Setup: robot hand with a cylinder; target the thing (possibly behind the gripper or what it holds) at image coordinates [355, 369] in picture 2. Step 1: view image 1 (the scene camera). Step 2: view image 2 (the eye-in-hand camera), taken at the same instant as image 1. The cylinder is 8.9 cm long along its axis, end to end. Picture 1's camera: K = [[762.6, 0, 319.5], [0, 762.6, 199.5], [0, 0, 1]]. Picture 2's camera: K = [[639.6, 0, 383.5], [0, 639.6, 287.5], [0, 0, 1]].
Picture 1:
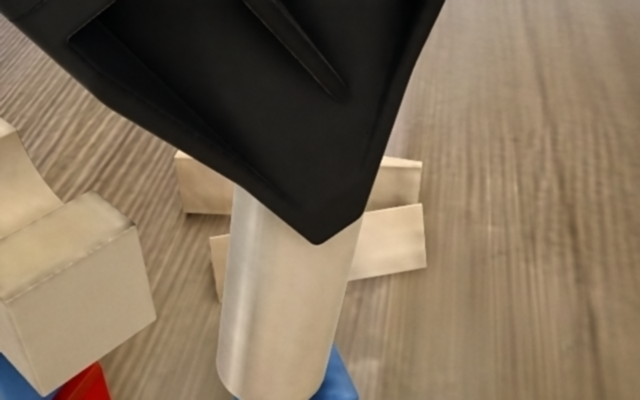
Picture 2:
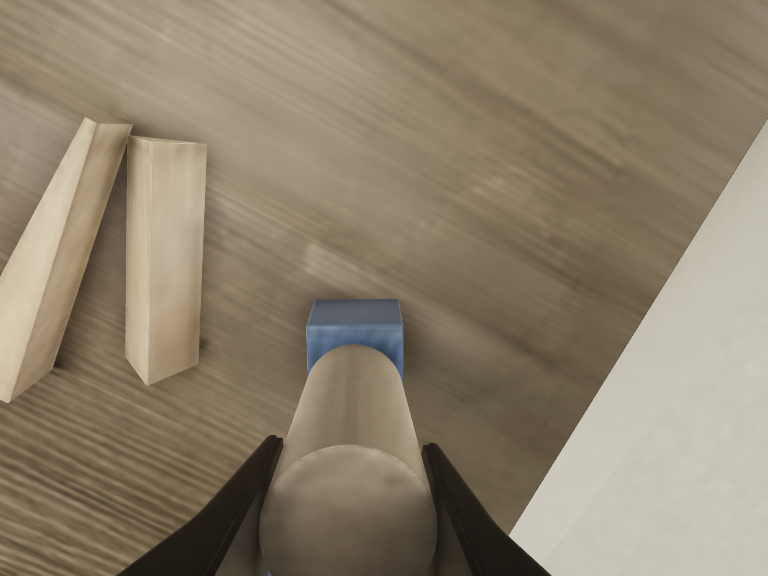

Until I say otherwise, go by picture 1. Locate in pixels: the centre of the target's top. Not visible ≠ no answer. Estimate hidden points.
(291, 368)

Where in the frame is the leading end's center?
(271, 363)

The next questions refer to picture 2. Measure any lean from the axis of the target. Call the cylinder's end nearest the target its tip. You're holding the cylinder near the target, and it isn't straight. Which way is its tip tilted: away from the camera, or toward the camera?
away

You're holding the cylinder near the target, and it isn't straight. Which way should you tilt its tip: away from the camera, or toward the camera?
toward

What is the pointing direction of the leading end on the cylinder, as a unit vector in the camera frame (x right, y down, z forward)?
[-0.04, -0.09, 0.99]

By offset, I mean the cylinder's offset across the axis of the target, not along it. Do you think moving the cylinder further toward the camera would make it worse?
No

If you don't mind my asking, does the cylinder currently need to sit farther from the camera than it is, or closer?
closer

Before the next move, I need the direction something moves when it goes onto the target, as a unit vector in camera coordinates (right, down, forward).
[-0.02, -0.25, 0.97]

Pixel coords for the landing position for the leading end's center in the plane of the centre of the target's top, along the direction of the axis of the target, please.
(354, 386)

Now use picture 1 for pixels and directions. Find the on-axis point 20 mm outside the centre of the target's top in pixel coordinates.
(289, 320)

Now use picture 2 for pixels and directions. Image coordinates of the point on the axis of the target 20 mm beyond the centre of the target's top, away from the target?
(353, 397)

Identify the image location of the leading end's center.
(354, 391)

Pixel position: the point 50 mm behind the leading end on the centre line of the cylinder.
(351, 449)

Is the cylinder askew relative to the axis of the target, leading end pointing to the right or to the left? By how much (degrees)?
0 degrees

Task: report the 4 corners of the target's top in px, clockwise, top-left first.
(305, 325), (403, 324), (403, 412), (308, 414)

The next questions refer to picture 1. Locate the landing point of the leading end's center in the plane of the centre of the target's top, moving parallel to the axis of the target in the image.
(271, 373)

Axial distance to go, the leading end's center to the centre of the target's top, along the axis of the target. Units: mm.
4.1 mm

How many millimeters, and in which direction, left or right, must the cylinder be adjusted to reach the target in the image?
5.3 mm, right
